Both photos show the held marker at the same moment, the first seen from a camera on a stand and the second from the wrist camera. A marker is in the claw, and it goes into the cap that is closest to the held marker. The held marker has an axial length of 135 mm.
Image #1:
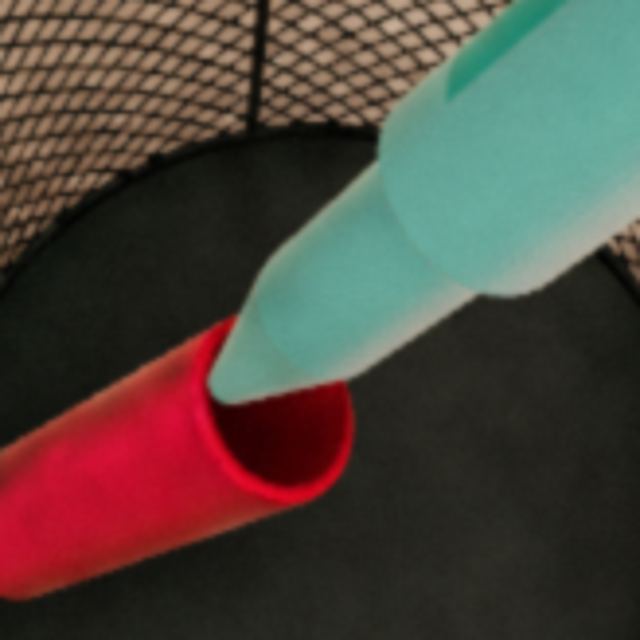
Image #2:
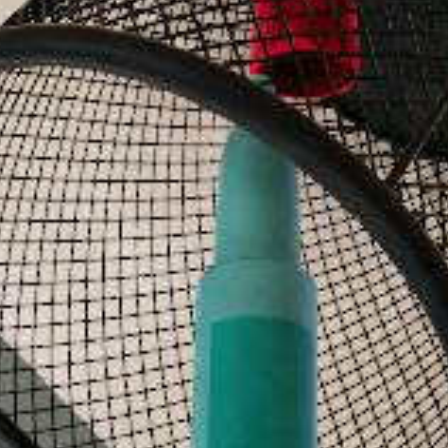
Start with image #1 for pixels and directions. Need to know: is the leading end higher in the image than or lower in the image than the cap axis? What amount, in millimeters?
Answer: higher, 3.1 mm

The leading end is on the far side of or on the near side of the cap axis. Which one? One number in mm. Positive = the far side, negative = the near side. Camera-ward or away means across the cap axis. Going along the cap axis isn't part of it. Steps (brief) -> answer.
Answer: Image #1: leading end at (223,387), cap at (278,404)
Image #2: leading end at (260,78), cap at (304,74)
Let g be the gap along the axis, d the offset away from image #1's camera, and s the offset downward in image #1
s ≈ -3.1 mm
In image #1 it looks -3.4 mm out along the axis: 0.65 g + 0.76 d + 0.01 s = -3.4
In image #2 it looks -6.4 mm across the axis (right is positive): 0.97 d - 0.25 s = -6.4
Solving: g = 3.5 mm, d = -7.4 mm
=> -7.4

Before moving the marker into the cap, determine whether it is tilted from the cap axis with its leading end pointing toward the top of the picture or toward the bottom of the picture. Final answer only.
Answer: down

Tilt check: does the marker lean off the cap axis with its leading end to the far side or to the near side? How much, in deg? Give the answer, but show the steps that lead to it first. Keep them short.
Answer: If it were straight, the marker would be seen about 39° from end-on
It's seen about 38° from end-on
Its back end leans 39 - 38 = 1° to the near side, so its leading end points to the far side
=> far side, 1 degree

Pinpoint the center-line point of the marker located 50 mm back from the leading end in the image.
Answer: (603,89)

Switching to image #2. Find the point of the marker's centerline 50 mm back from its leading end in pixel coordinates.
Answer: (255,386)

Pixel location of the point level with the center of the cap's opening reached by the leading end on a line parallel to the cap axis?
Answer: (260,58)

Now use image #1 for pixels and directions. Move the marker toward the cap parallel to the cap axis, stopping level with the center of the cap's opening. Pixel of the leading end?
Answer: (198,400)
